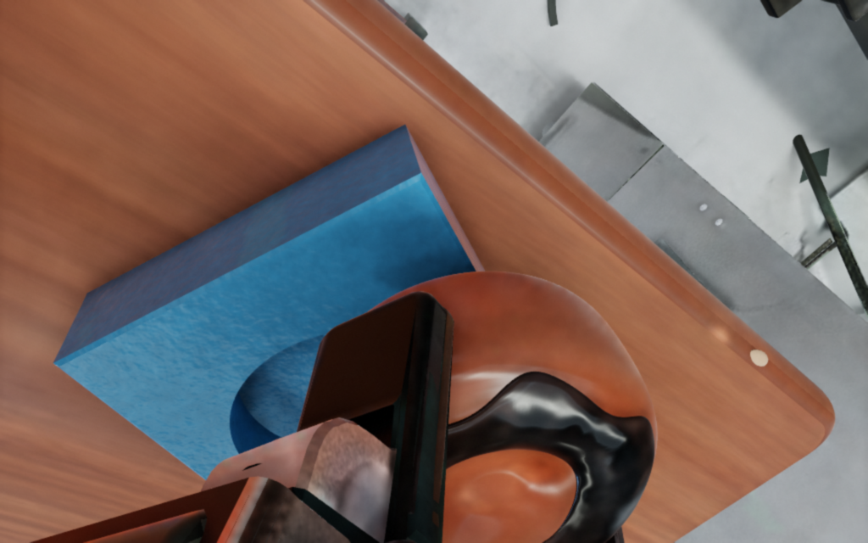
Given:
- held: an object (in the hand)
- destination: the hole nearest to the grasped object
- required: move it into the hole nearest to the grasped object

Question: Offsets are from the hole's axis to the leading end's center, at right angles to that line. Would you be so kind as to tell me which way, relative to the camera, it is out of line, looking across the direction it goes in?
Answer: Toward the camera

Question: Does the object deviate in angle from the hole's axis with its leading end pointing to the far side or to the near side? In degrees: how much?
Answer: far side, 2°

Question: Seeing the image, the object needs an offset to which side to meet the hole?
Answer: The left

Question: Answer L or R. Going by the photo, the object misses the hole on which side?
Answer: R

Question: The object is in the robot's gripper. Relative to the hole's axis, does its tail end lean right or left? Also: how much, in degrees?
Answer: left, 1°

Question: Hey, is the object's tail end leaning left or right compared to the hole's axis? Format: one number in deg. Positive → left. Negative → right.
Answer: 1
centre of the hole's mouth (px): [356, 422]
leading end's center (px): [467, 391]
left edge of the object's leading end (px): [319, 416]
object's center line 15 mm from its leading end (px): [483, 452]
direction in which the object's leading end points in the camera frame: [-0.14, -0.55, 0.82]
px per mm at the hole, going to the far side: 2.7
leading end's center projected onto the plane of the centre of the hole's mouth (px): [445, 313]
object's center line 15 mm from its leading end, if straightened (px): [485, 454]
